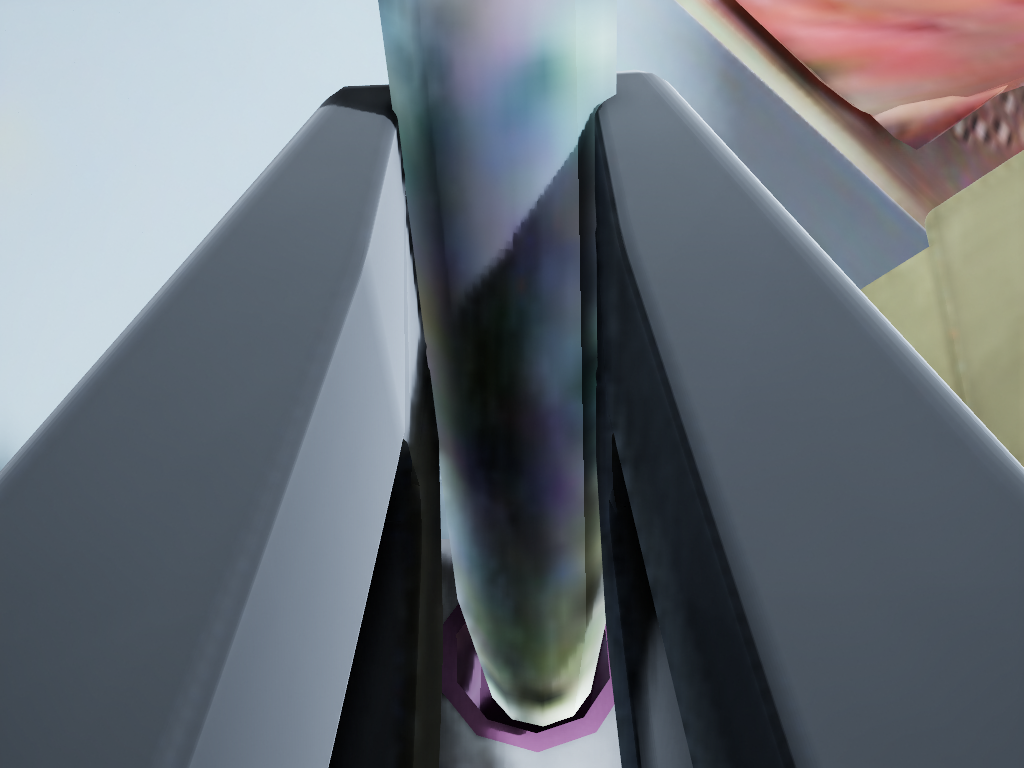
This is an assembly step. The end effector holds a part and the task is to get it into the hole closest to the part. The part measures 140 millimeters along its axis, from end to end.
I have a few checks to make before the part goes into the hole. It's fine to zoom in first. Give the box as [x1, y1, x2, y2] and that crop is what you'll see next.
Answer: [270, 238, 800, 768]
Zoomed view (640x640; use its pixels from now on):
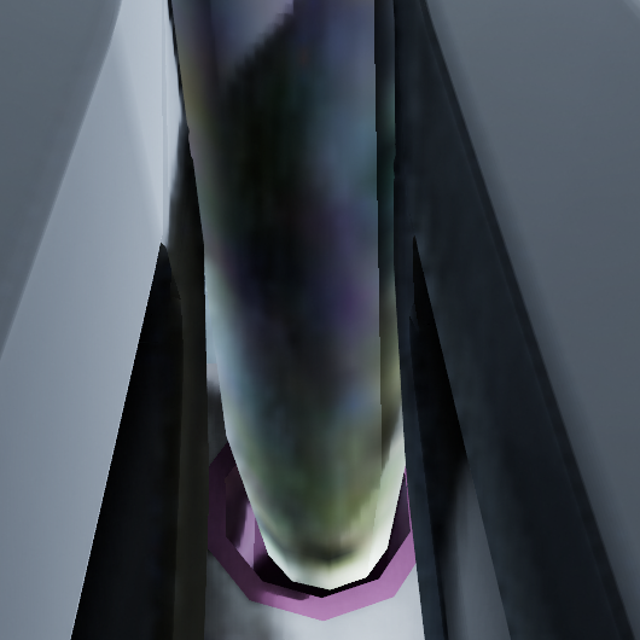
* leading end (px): (326, 532)
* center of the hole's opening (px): (316, 503)
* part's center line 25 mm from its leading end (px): (304, 184)
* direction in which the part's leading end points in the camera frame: [0.05, 0.73, 0.68]
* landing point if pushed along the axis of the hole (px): (324, 554)
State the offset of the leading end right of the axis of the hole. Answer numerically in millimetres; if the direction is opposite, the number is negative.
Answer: 1
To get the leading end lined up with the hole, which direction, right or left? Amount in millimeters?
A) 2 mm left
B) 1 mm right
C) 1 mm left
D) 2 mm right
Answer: C
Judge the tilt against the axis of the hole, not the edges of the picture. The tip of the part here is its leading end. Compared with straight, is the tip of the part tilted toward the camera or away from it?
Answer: The tip is tilted 8.2° toward the camera.
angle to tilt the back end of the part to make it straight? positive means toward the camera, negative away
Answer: +8.2°
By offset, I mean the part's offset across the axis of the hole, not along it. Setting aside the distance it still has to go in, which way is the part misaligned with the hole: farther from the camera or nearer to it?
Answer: Nearer
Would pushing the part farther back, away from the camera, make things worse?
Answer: No
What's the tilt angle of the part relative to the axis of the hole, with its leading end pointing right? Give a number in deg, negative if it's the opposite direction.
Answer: 6.1
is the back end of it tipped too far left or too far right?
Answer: left
